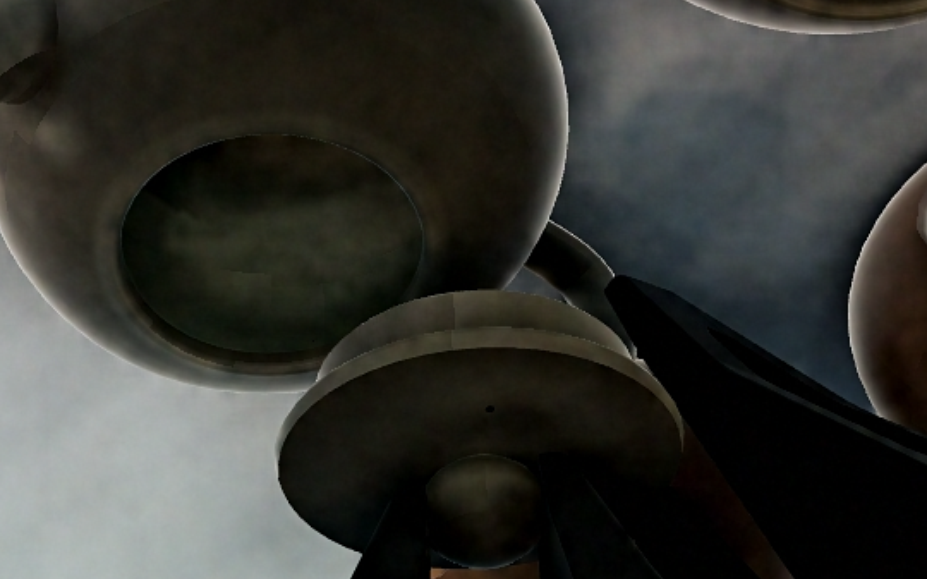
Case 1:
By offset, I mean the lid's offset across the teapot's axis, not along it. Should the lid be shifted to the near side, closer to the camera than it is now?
No
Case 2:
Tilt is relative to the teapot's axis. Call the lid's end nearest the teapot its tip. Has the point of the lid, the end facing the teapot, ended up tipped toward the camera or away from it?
Toward the camera
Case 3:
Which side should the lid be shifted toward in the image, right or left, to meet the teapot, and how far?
Left, 24 mm
